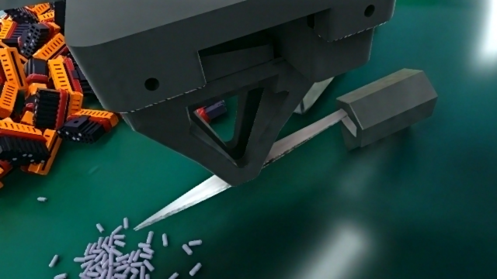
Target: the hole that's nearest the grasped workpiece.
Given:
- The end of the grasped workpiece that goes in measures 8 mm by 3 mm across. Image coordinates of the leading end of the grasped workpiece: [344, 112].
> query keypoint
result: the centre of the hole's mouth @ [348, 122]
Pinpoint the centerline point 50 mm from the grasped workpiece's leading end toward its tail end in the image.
[261, 158]
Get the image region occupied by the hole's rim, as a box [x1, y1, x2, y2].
[341, 109, 355, 136]
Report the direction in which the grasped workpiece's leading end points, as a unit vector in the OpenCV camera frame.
[0.87, -0.48, 0.08]
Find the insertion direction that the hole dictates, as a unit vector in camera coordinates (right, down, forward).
[0.91, -0.40, 0.05]
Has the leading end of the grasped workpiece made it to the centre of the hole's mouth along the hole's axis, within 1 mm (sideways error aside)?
Yes
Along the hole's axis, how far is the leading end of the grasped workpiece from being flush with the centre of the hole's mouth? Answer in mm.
0.3 mm
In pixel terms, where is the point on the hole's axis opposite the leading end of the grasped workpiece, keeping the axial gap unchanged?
[347, 122]
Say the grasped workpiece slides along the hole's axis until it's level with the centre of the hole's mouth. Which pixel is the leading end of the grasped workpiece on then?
[345, 111]
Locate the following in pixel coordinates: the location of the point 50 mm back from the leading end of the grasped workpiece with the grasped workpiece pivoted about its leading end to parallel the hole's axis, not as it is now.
[257, 150]
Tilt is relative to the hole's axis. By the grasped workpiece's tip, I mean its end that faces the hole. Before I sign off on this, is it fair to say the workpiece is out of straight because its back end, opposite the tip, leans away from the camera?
No
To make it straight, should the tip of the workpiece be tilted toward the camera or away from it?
The tip should be tilted 1.5° toward the camera.
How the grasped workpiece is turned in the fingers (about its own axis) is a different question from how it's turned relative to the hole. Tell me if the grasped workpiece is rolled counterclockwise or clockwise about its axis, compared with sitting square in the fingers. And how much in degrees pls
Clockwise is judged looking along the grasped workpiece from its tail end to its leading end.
Unclear from this view: probably between 22.0° clockwise and 9.0° counterclockwise. I'd look again from closer, or from another side.
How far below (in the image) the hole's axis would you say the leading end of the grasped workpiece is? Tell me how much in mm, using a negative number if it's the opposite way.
-5.8
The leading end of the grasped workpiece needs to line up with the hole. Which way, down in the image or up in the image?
Down
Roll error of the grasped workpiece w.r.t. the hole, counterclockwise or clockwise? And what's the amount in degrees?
Unclear from this view: somewhere between 8.0° clockwise and 23.0° counterclockwise. A closer look or another angle would help.
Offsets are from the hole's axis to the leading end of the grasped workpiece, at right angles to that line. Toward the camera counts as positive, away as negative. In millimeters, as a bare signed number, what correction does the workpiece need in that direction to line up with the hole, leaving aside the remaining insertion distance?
-3.2
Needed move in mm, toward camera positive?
-3.2 mm
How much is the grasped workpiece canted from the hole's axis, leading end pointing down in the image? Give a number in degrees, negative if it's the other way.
-5.2
